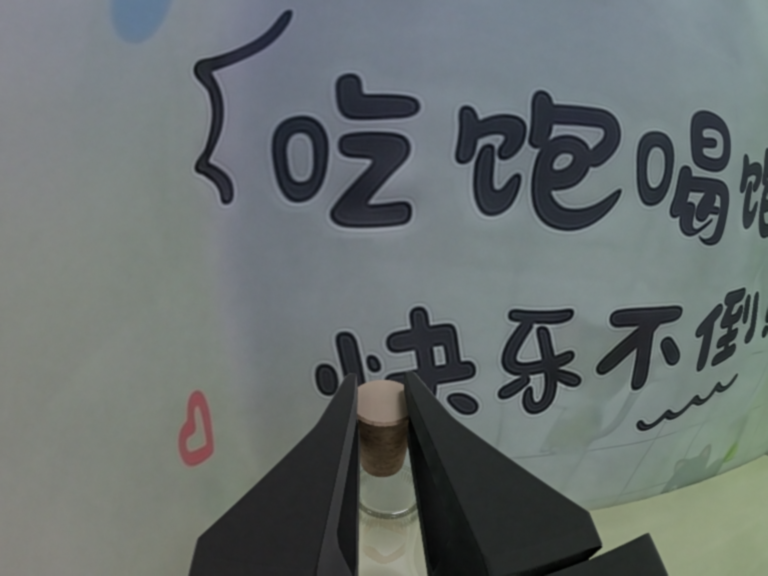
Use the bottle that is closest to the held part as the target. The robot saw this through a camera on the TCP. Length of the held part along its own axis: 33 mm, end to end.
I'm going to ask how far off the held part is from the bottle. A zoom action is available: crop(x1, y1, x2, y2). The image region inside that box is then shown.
crop(290, 350, 500, 560)
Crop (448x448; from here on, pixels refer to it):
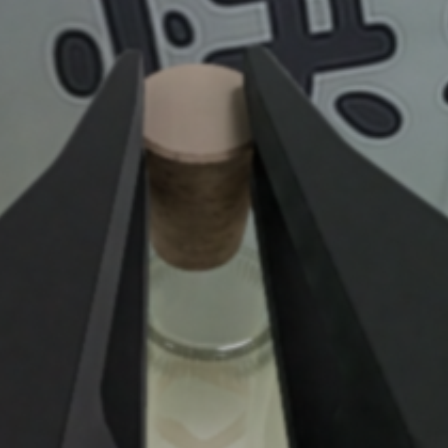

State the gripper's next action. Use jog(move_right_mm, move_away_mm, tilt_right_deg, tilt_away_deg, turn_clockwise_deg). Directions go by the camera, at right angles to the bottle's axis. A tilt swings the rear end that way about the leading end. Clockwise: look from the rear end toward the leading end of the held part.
jog(2.7, -10.9, 0, 2, 0)
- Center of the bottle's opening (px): [209, 291]
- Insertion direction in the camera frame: [-0.02, 0.94, 0.35]
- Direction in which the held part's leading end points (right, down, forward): [-0.02, 0.92, 0.38]
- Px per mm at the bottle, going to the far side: 4.5
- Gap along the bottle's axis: 2 mm
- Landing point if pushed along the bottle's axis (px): [195, 244]
